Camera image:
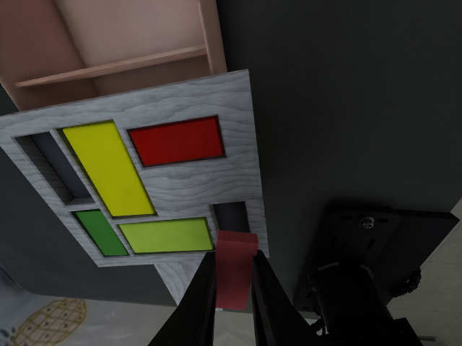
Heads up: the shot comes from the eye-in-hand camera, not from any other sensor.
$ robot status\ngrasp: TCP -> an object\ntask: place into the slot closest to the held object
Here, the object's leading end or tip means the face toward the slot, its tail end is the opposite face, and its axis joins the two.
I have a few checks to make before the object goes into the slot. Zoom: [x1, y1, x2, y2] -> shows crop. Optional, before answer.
[150, 170, 300, 320]
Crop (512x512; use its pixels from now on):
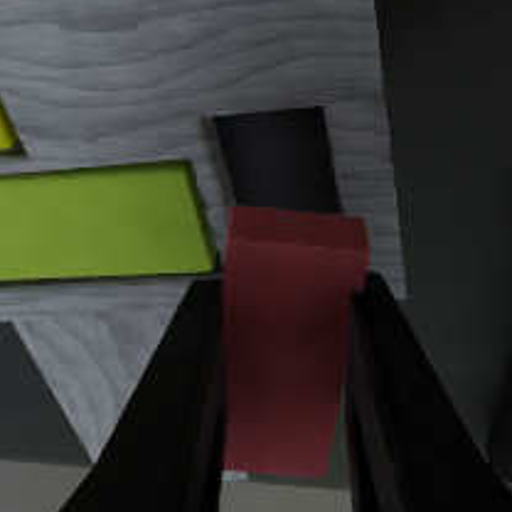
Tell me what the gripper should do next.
Tilt the object's tail end 3.1° to the left and 10.8° away from the viewer, pivoting on its leading end. Roll it 16.0° anticlockwise, as seen from its tail end. Shift the object 1.0 mm to the left and 1.9 mm away from the viewer. Then slide it straight in.
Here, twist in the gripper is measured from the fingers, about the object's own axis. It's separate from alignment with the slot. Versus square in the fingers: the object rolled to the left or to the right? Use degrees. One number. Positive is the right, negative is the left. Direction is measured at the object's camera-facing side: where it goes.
6.8
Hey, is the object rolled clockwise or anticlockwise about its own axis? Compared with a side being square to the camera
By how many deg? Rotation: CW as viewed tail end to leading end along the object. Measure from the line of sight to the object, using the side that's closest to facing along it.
clockwise, 7.2°
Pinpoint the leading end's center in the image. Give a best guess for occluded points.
(280, 327)
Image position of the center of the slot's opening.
(281, 209)
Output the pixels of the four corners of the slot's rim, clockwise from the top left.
(195, 118), (324, 106), (355, 287), (247, 293)
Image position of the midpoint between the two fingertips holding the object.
(285, 301)
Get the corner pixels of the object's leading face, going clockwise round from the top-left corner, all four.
(230, 202), (365, 214), (323, 434), (206, 425)
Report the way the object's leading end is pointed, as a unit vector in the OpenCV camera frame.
[0.00, -0.34, 0.94]
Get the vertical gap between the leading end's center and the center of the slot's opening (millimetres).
25.0 mm
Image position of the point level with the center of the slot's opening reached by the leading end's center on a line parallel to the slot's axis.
(287, 202)
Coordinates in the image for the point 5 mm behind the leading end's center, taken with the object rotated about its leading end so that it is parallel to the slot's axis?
(278, 358)
